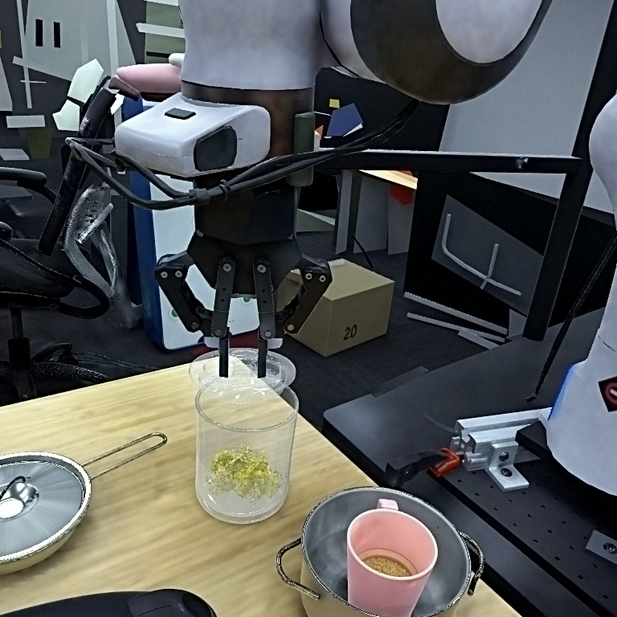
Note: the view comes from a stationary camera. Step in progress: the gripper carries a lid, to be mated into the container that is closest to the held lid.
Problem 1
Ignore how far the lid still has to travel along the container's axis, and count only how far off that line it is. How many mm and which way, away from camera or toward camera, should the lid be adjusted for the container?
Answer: 9 mm toward the camera.
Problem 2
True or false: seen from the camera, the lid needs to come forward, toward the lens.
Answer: True
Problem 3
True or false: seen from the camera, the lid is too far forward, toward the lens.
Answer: False
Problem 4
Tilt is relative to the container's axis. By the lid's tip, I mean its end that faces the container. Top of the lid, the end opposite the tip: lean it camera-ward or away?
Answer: Camera-ward
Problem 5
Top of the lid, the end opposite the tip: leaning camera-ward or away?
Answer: Away
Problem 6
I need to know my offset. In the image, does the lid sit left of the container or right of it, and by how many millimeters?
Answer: Left of it, 5 mm
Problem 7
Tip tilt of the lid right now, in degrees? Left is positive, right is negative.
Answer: -2°
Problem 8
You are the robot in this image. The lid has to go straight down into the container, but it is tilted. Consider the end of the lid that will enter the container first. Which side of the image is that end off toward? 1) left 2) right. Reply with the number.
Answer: 2
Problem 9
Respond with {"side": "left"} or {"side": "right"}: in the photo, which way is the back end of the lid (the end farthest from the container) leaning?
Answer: {"side": "left"}
